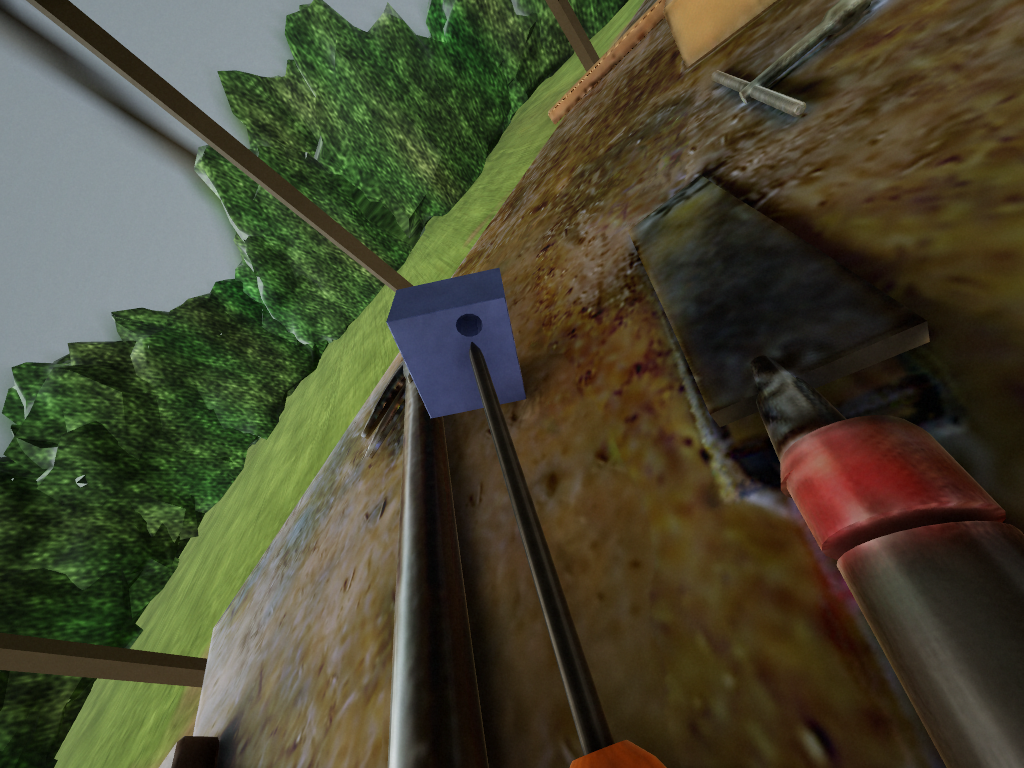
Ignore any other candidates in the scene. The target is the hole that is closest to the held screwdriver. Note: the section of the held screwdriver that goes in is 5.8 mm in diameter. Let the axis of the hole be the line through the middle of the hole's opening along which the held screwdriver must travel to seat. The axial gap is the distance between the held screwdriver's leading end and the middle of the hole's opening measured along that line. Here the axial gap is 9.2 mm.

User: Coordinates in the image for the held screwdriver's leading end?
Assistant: (472, 342)
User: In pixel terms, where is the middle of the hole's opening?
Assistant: (469, 325)
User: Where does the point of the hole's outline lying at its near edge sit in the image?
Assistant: (469, 313)
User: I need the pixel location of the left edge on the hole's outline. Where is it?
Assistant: (455, 325)
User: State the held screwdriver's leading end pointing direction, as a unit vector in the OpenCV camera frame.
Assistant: [-0.25, -0.64, 0.73]
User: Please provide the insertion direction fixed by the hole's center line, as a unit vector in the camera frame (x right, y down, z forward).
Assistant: [-0.10, -0.63, 0.77]
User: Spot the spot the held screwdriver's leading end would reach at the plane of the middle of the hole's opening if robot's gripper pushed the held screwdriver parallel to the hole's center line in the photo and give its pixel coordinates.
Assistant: (471, 331)
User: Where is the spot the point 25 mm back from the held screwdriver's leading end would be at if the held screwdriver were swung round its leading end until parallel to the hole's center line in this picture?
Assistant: (473, 379)
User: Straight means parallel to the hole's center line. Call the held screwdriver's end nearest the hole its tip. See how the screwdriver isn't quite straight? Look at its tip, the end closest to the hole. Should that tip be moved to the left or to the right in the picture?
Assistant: Right
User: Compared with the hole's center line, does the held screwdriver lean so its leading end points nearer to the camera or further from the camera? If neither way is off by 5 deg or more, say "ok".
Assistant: ok
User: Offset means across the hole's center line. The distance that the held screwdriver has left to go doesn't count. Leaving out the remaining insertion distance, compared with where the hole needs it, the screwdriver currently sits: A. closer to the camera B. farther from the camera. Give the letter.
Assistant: B
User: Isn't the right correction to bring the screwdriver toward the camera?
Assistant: Yes
